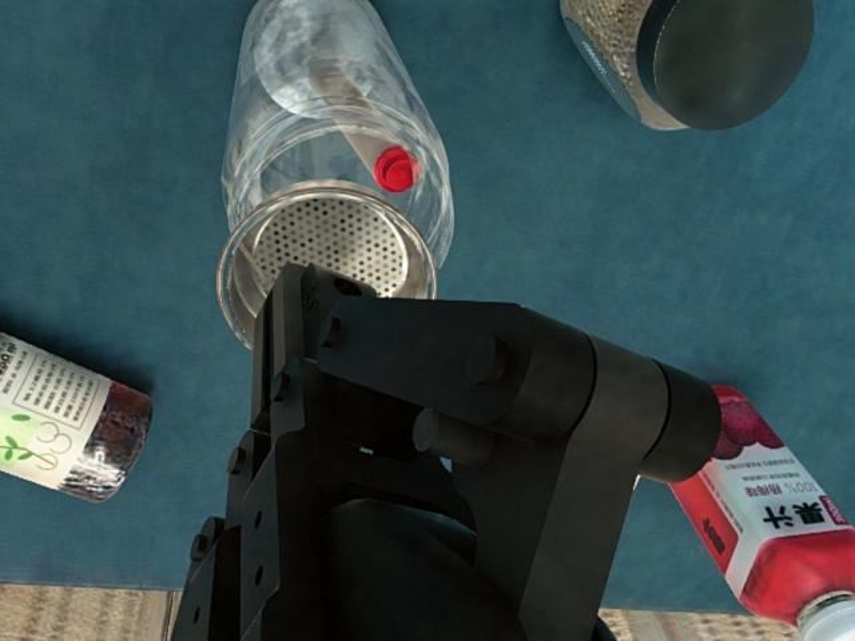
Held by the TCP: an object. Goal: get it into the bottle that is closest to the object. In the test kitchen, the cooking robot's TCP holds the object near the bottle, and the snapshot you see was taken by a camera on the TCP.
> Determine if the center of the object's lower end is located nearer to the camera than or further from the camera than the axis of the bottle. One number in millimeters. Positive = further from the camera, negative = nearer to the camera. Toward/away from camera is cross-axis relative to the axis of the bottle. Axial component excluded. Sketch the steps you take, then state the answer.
Leading end at (329, 264), bottle at (345, 230)
Gap along the axis ≈ 15.8 mm
Pushed straight in, it lands at (325, 235)
Its miss has a component of 1.8 px further from the camera
Scale that way ≈ 3.38 px/mm
Offset = 1.8 / 3.38 = 0.5 mm
So: 0.5
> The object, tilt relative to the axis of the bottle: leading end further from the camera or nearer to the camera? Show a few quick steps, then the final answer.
Leading end at (329, 264)
10 mm back along its center line: (328, 283)
If it were straight, that would be at (331, 284)
The difference has a component of 1.5 px nearer to the camera
At about 3.63 px/mm, that's 1.5 / 3.63 = 0.4 mm
Its rear end leans asin(0.4 / 10) = 2° that way, so its leading end points further from the camera
So: further
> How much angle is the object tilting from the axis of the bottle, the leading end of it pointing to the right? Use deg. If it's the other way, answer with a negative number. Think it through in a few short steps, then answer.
Leading end at (329, 264)
10 mm back along its center line: (328, 283)
If it were straight, that would be at (331, 284)
The difference has a component of 2.6 px to the left
At about 4.25 px/mm, that's 2.6 / 4.25 = 0.6 mm
Its rear end leans asin(0.6 / 10) = 3° that way, so its leading end points to the right
So: 3
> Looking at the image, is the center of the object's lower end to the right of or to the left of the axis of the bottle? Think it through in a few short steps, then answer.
Leading end at (329, 264), bottle at (345, 230)
Gap along the axis ≈ 15.8 mm
Pushed straight in, it lands at (325, 235)
Its miss has a component of 19.7 px to the left
Scale that way ≈ 3.79 px/mm
Offset = 19.7 / 3.79 = 5.2 mm
So: left
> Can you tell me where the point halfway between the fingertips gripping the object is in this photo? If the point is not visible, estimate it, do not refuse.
(315, 319)
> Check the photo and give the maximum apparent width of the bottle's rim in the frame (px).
202
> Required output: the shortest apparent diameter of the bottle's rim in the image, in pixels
181
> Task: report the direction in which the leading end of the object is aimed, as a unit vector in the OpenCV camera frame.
[-0.10, -0.52, 0.85]
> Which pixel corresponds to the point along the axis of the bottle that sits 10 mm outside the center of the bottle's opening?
(348, 248)
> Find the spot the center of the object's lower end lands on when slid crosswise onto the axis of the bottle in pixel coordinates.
(349, 259)
